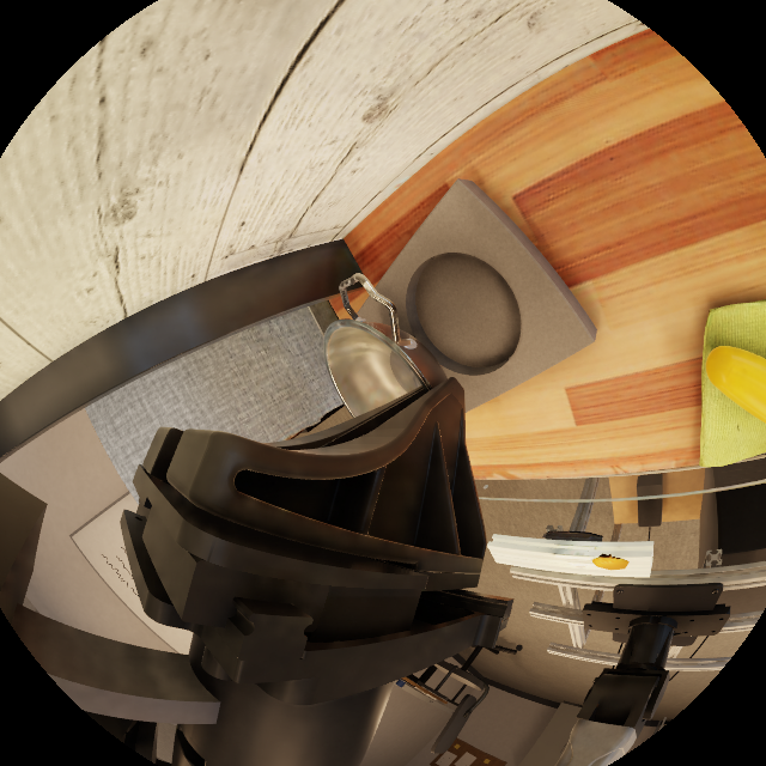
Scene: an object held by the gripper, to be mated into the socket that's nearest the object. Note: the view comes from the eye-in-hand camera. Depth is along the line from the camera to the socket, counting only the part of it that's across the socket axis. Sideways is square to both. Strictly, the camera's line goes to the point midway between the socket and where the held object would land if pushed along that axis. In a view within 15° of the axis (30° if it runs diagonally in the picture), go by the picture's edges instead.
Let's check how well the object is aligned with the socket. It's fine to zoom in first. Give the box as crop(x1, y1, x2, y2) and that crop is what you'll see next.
crop(340, 100, 670, 430)
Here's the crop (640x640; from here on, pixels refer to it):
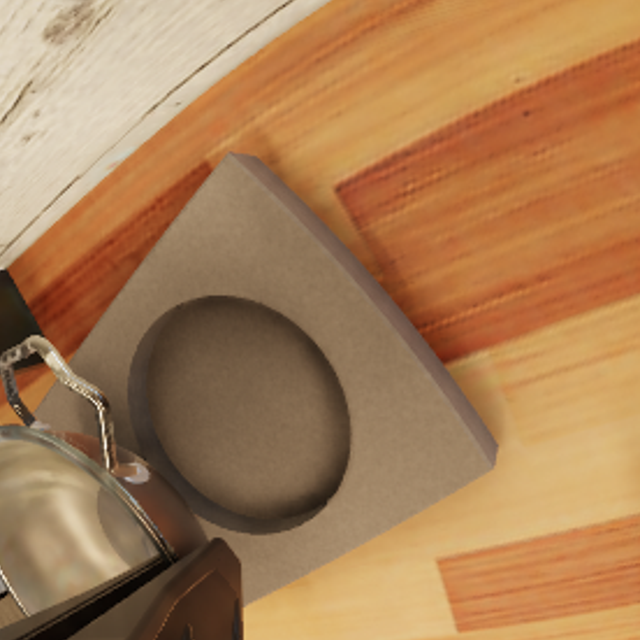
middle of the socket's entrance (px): [229, 421]
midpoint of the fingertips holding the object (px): [209, 551]
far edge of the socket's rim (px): [157, 478]
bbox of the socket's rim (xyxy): [128, 295, 351, 534]
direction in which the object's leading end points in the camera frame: [0.71, -0.53, 0.47]
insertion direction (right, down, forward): [0.64, -0.47, 0.61]
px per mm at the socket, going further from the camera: 2.6
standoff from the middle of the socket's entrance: 32 mm
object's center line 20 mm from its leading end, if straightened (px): [101, 563]
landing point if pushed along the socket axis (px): [196, 488]
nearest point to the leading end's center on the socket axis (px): [175, 459]
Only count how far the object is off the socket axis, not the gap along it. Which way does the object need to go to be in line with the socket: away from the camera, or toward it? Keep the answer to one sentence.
It needs to go toward the camera.
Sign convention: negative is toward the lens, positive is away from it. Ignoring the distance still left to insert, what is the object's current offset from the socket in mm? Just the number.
28
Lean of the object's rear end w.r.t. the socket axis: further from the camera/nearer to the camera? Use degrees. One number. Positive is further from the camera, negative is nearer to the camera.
10
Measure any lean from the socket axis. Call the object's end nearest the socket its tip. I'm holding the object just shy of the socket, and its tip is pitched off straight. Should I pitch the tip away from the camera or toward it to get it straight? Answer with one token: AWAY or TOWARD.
AWAY
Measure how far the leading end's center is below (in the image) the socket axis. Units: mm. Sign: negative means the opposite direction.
11
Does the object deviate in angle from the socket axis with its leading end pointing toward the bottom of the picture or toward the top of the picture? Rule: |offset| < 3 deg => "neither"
neither
